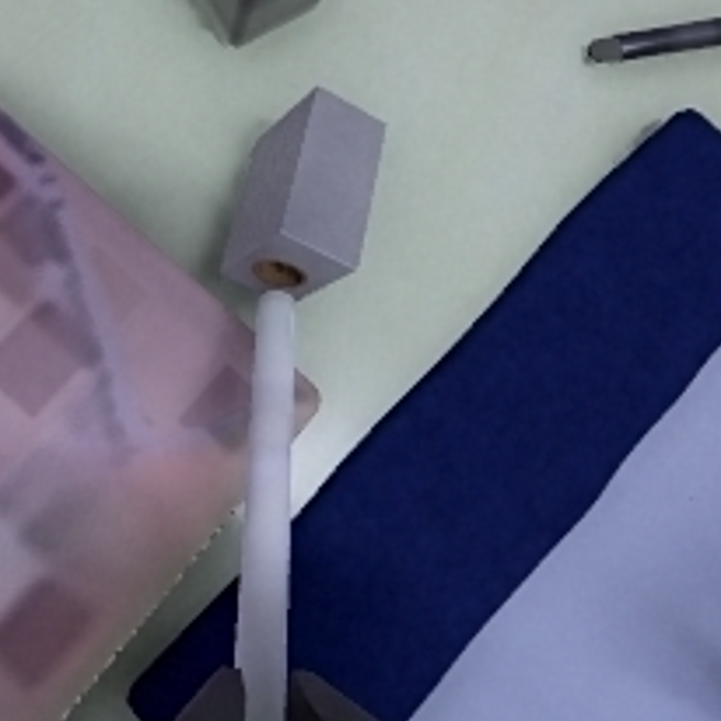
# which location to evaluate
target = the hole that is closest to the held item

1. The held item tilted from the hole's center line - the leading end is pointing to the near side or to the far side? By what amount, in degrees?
13° to the far side
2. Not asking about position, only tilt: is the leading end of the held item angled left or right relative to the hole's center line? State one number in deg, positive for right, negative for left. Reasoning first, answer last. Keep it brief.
Leading end at (277, 298)
50 mm back along its center line: (265, 552)
If it were straight, that would be at (212, 561)
The difference has a component of 47.8 px right
At about 6.17 px/mm, that's 47.8 / 6.17 = 7.7 mm
Its back end leans asin(7.7 / 50) = 9° that way, so its leading end points left
Answer: -9
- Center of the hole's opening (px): (279, 274)
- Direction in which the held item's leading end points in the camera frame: [0.05, -0.75, 0.66]
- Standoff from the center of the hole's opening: 3.4 mm
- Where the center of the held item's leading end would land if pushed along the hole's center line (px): (280, 282)
